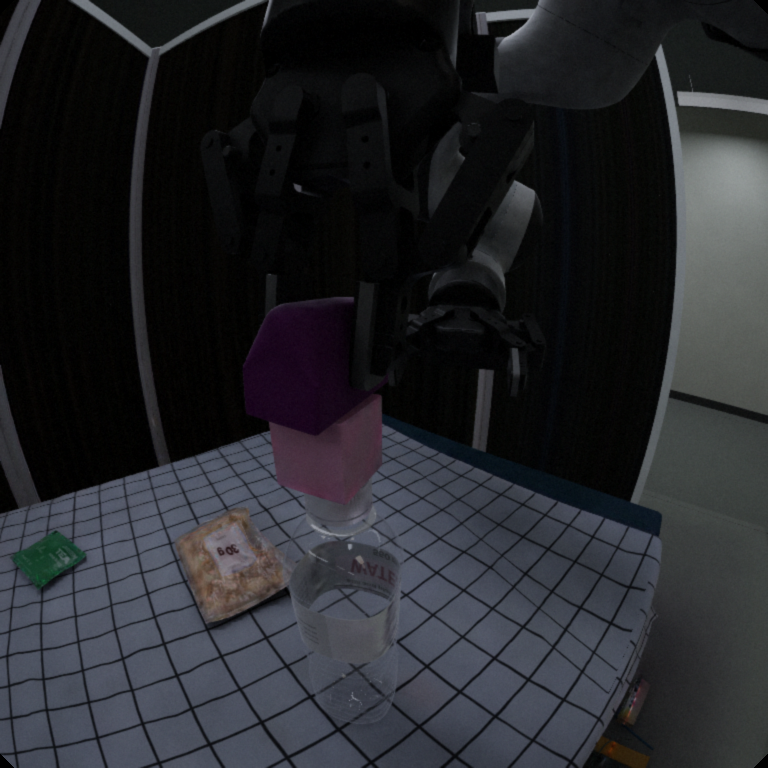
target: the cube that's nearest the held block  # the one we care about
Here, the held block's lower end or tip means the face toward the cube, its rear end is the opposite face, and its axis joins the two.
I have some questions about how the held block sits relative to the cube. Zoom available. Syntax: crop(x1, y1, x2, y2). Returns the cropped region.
crop(210, 280, 410, 480)
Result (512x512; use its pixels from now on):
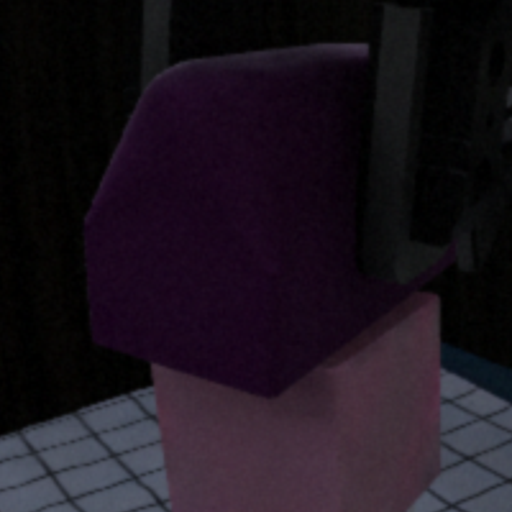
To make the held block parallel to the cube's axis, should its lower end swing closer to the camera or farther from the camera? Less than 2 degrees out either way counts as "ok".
Closer
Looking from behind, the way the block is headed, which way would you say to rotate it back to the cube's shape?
Clockwise.
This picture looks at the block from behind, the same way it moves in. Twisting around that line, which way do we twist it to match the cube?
Clockwise.
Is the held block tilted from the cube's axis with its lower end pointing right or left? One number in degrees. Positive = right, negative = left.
-4
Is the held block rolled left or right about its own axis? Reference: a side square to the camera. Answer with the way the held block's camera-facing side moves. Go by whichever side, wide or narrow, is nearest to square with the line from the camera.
Left
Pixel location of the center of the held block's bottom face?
x=293, y=296
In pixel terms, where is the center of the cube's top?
x=298, y=310
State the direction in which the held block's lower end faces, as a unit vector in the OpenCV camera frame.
[-0.09, 0.94, 0.34]
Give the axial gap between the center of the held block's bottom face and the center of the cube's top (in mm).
2.2
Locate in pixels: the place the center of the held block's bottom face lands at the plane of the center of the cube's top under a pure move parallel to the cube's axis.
x=294, y=309
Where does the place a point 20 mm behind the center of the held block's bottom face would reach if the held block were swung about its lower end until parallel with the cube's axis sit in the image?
x=288, y=170
